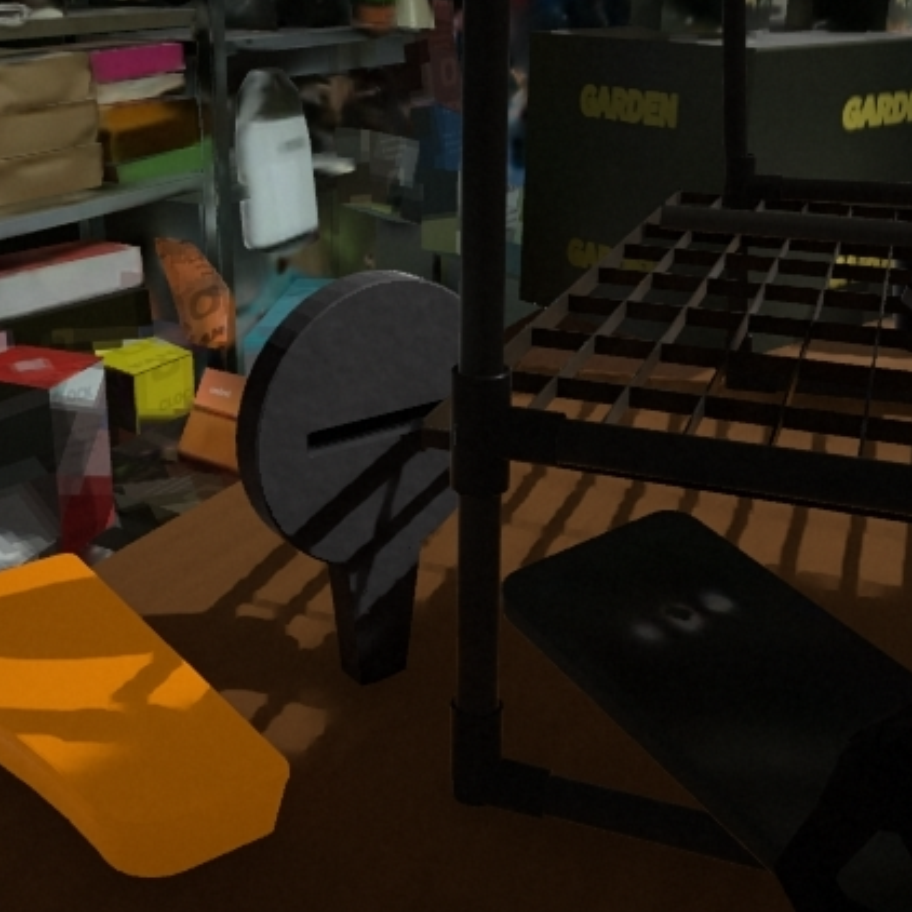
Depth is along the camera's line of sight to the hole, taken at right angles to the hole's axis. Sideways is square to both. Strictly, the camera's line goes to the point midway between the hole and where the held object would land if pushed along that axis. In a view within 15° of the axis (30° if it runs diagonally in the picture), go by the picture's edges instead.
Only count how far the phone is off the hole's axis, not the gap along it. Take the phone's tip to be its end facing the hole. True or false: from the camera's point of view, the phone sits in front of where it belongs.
True
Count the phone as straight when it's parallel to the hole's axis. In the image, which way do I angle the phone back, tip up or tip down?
Tip down
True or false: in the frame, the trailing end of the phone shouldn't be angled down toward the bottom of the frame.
True
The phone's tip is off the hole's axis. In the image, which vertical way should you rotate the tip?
Down
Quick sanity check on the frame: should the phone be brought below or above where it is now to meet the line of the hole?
Above
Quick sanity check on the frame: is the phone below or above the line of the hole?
Below
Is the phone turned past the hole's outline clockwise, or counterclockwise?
counterclockwise
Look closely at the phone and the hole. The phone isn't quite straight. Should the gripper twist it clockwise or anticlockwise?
clockwise
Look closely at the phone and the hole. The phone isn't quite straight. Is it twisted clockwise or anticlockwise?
anticlockwise
